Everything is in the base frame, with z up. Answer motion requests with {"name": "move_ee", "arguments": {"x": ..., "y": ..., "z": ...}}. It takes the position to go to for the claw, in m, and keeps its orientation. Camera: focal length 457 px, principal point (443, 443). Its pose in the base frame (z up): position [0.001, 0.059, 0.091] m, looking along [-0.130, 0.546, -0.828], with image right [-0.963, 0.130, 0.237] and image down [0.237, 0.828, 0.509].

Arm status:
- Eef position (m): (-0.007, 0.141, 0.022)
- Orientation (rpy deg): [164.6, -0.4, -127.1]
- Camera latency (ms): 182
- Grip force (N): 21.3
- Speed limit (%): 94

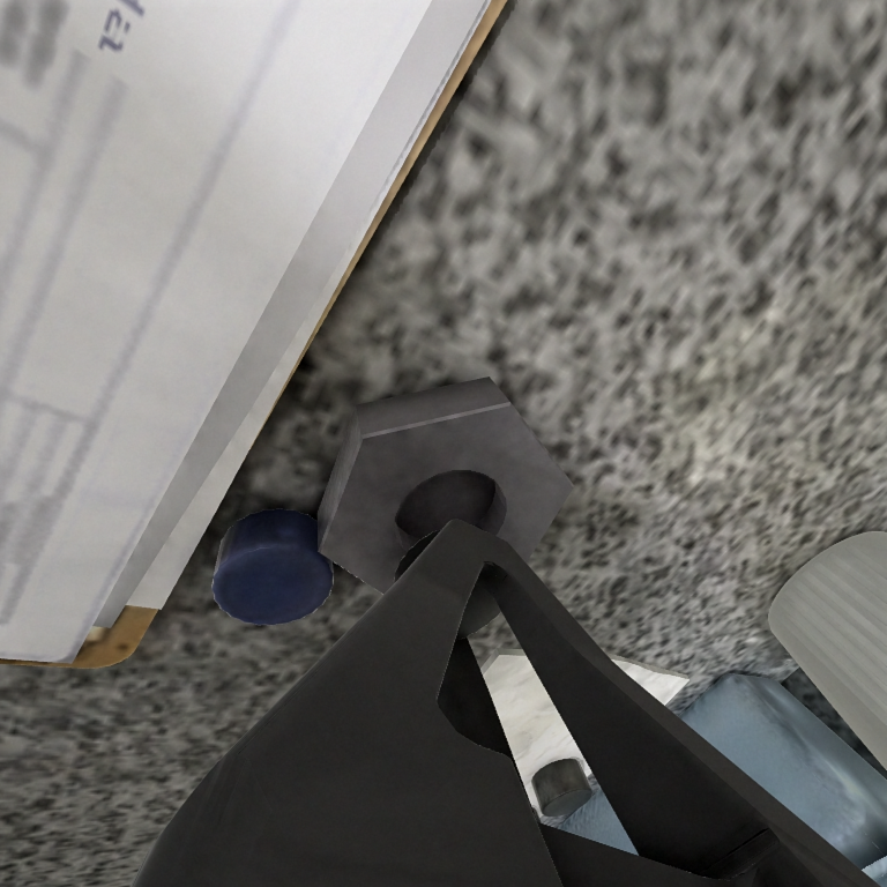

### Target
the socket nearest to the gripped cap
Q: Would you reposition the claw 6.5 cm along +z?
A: {"name": "move_ee", "arguments": {"x": -0.007, "y": 0.141, "z": 0.087}}
